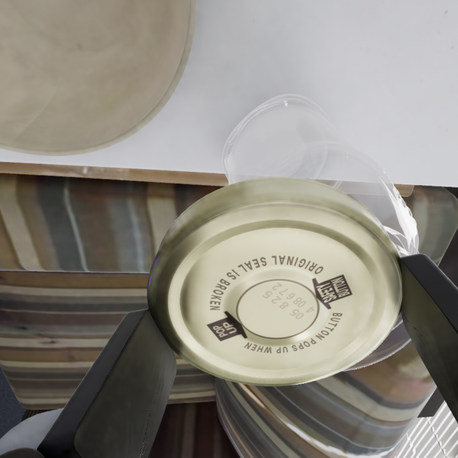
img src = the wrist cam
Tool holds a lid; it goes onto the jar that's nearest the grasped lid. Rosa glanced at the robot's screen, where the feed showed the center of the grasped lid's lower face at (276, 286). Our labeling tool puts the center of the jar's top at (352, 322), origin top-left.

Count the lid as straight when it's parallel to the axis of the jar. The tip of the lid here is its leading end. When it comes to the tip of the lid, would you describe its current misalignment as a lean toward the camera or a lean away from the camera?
Away
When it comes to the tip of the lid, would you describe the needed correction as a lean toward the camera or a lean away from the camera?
Toward
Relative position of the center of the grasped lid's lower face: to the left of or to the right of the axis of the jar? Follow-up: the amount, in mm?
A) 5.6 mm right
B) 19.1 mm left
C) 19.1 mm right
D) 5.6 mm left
B
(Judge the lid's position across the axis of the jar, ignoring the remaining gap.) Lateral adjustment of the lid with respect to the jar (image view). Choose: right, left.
Right
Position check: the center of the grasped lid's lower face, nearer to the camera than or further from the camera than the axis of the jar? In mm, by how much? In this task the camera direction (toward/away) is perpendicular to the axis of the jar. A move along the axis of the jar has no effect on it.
nearer, 29.8 mm
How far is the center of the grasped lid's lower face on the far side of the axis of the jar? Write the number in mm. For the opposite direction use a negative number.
-29.8
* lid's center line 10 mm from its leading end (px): (277, 312)
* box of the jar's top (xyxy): [269, 254, 434, 374]
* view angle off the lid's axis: 41°
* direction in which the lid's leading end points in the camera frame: [-0.03, -0.54, 0.84]
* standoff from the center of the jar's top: 4.5 mm
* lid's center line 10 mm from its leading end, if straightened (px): (281, 312)
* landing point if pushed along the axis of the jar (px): (274, 276)
